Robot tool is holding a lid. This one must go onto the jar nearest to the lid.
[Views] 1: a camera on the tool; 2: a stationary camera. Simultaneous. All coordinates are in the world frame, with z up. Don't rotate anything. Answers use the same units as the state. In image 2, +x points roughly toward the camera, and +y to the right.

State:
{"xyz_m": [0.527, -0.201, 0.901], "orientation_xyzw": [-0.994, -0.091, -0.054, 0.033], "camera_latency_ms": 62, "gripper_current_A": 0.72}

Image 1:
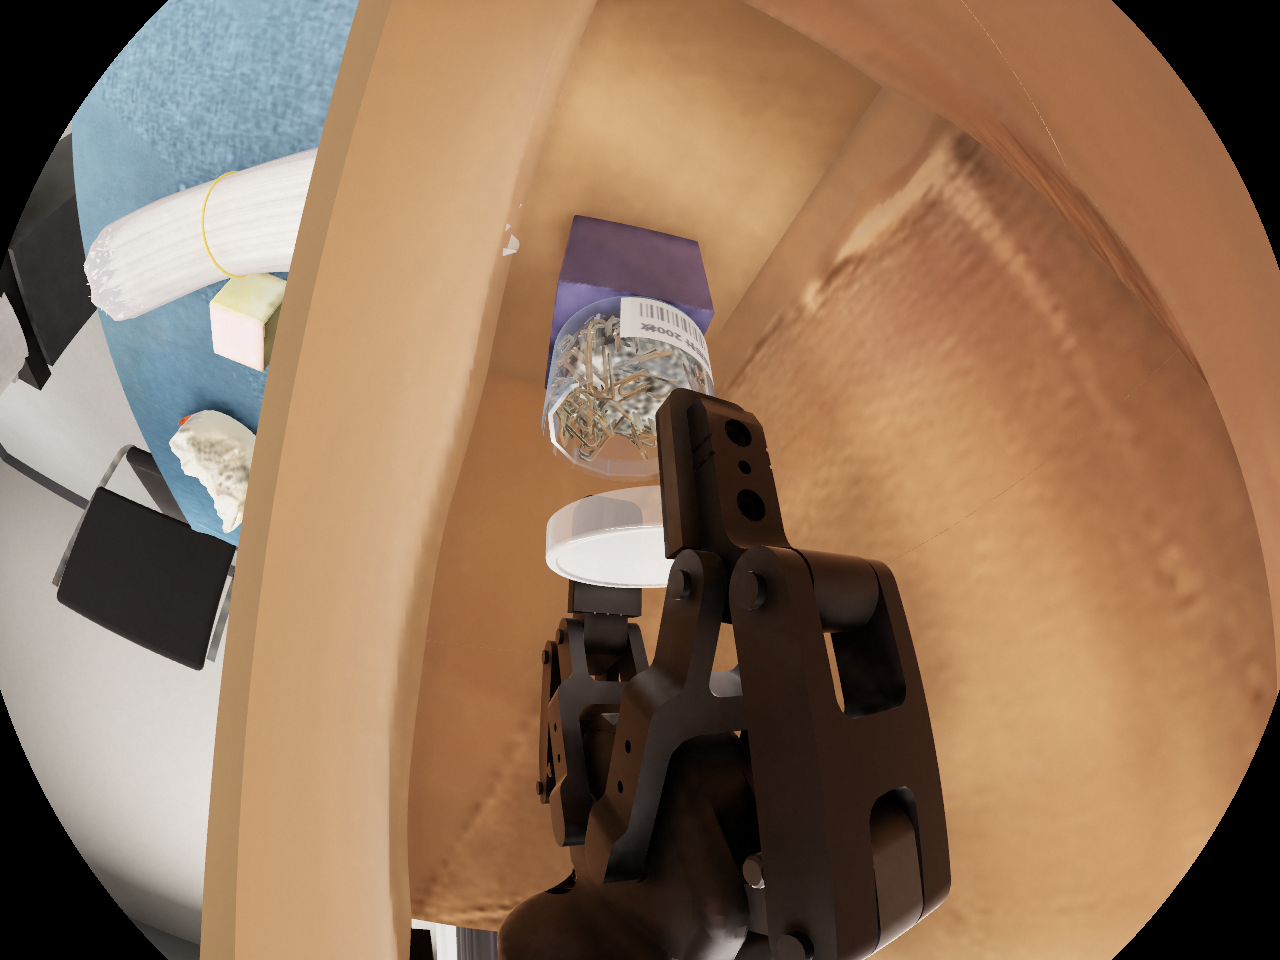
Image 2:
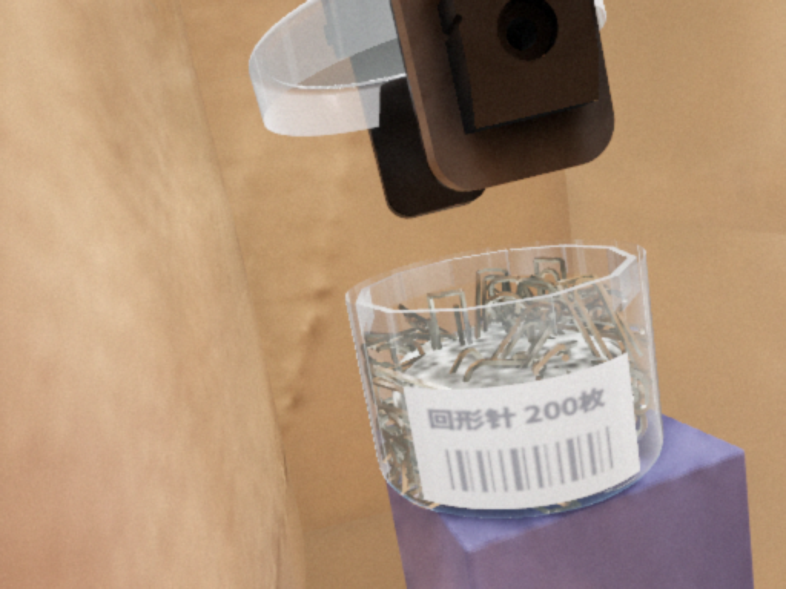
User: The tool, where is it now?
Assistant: [0.527, -0.201, 0.901]
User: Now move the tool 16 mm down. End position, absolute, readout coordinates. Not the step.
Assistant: [0.527, -0.201, 0.885]
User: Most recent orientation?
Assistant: [-0.994, -0.091, -0.054, 0.033]
